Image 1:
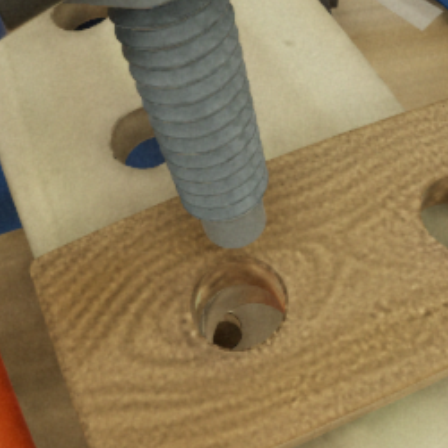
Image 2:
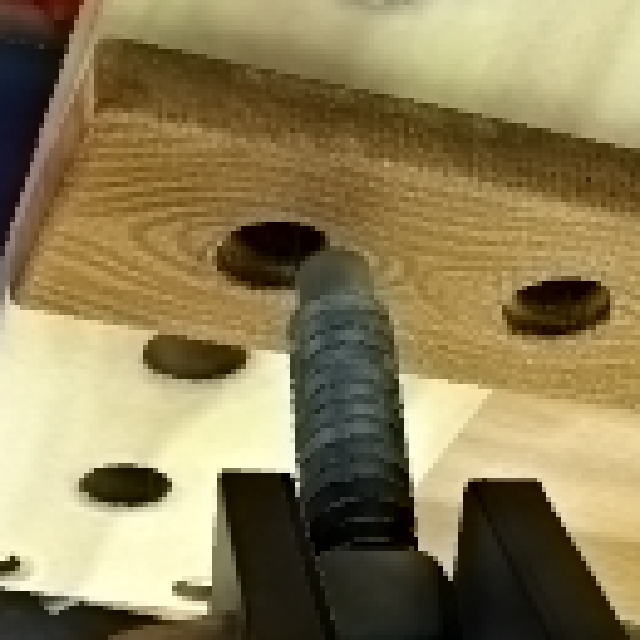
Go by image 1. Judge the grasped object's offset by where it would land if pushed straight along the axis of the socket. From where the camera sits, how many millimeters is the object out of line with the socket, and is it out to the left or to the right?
2.0 mm, to the right
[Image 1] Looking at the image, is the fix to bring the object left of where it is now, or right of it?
The fix is to bring it left.
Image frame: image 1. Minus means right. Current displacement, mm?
-2.0 mm
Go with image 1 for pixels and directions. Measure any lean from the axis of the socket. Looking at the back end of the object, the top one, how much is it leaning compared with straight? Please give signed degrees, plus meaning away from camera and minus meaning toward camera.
+9°
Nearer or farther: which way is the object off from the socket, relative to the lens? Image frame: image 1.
Farther
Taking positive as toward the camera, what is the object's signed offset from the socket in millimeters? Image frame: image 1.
-8.6 mm
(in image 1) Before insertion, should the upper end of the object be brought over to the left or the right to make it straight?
right
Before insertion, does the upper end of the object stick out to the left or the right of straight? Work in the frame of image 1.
left
